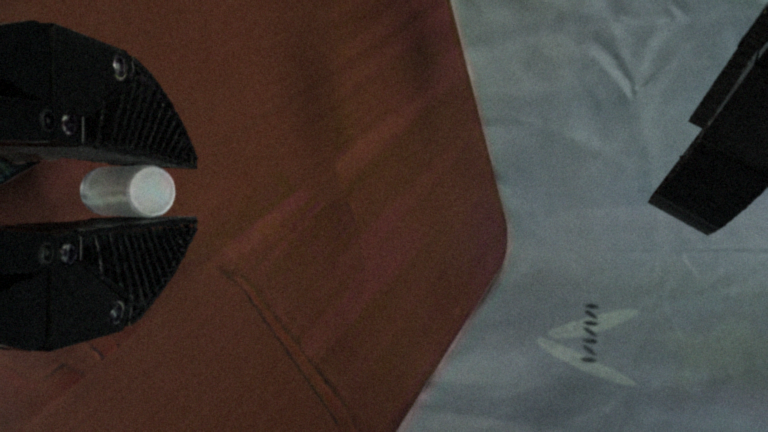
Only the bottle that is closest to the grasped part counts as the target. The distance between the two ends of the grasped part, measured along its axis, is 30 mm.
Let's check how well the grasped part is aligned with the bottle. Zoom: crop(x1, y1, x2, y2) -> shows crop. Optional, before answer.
crop(0, 70, 230, 300)
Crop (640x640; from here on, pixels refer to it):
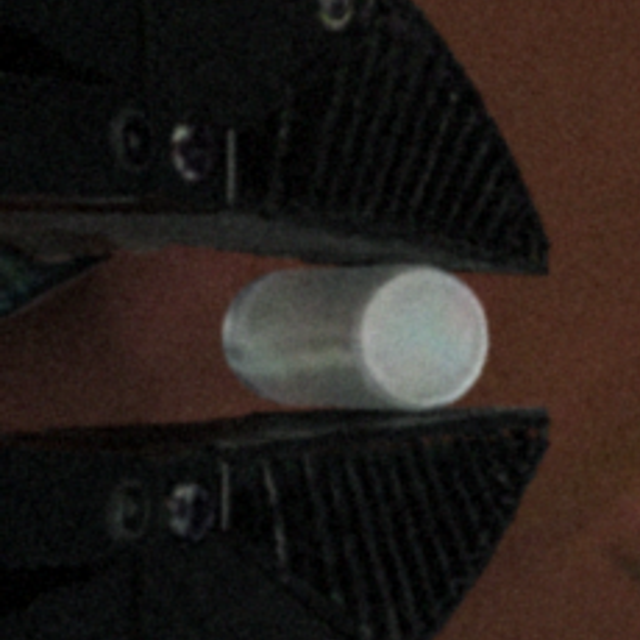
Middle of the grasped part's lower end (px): (293, 337)
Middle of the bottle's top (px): (140, 204)
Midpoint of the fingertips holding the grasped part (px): (447, 339)
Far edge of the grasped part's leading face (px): (358, 331)
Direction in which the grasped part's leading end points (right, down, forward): [-0.78, -0.03, 0.63]

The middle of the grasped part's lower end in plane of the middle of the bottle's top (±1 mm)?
No
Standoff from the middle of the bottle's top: 23.9 mm
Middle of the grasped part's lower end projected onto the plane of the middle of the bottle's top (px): (195, 337)

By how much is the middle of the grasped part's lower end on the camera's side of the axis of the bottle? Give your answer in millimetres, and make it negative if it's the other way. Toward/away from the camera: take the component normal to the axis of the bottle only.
-4.9

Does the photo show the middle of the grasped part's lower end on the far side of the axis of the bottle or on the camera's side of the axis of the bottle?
Far side

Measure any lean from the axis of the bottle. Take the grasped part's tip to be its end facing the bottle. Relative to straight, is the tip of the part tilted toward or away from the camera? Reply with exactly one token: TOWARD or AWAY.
AWAY

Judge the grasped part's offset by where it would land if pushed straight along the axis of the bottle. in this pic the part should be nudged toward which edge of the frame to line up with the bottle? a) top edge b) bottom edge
a
